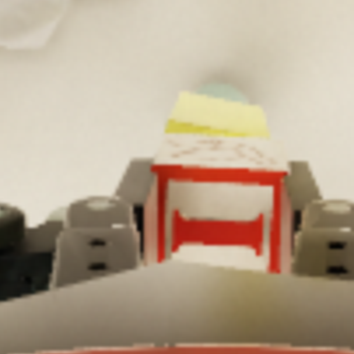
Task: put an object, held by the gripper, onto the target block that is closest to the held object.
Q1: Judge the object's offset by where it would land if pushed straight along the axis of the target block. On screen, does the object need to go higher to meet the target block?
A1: No
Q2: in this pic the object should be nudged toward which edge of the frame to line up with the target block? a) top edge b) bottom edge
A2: b
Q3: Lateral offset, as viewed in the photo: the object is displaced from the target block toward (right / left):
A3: Right
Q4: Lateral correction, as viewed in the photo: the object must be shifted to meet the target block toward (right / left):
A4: Left
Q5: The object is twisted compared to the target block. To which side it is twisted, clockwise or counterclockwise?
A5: Counterclockwise
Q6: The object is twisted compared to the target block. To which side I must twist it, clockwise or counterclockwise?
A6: Clockwise
